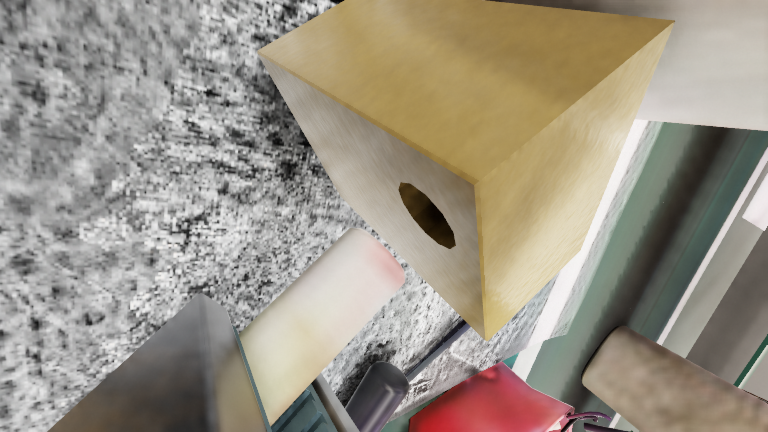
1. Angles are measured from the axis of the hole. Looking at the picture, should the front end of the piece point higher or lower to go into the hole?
lower
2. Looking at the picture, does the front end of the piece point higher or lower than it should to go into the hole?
higher
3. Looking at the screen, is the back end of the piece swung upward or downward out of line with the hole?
downward
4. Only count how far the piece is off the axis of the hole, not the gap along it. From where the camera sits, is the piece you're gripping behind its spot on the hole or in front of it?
In front
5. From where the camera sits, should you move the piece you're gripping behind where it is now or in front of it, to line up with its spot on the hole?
Behind
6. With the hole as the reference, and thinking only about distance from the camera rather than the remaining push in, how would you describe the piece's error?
Closer to the camera than the target
